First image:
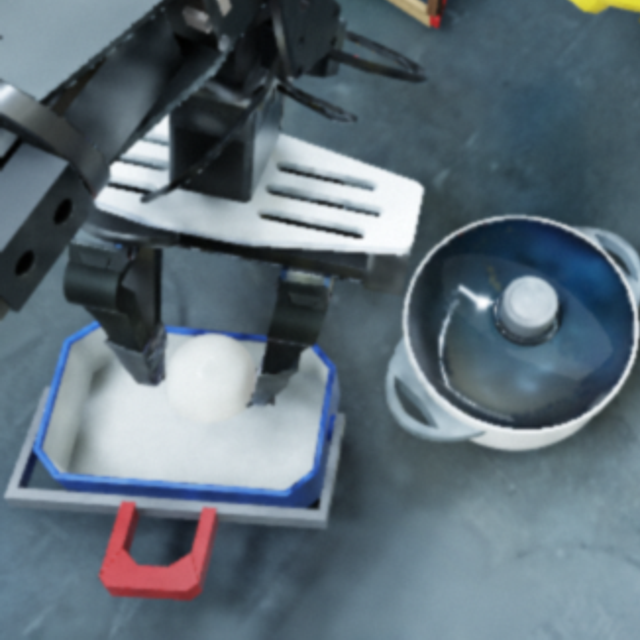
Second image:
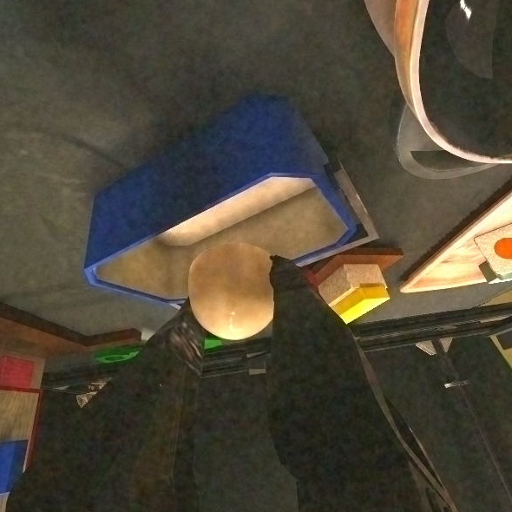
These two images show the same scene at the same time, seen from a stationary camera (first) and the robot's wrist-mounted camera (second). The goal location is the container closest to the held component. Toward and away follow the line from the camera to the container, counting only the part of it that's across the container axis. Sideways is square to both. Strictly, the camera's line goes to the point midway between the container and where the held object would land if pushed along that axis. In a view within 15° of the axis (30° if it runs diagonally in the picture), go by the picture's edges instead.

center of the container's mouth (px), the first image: (190, 406)
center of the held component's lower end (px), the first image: (211, 388)
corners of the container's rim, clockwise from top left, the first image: (75, 321), (333, 347), (309, 492), (33, 471)
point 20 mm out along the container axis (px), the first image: (182, 392)
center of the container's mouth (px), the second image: (220, 257)
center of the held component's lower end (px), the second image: (234, 273)
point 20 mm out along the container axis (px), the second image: (224, 297)
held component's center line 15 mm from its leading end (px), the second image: (234, 302)
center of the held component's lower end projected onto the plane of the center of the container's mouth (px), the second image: (231, 246)
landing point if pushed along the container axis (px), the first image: (216, 397)
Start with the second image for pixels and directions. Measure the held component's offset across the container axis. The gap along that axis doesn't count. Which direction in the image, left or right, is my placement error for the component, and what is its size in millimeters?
Right, 6 mm
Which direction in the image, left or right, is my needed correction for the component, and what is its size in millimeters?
Left, 6 mm
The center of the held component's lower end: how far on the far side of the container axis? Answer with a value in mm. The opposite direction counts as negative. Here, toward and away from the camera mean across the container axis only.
-10
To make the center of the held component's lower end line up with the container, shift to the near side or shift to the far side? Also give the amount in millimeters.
10 mm to the far side
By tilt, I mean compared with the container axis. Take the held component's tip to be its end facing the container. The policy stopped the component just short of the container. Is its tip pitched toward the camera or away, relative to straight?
Its tip is pitched away from the camera.
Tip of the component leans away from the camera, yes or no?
Yes
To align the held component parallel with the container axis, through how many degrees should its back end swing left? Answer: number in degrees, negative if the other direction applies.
-5
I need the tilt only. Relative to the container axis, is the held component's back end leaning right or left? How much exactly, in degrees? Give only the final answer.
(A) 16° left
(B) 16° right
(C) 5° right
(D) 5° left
D
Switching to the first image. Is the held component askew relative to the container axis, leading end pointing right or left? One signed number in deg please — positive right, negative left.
-14
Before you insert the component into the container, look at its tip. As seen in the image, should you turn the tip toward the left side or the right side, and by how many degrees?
The right side, 14 degrees
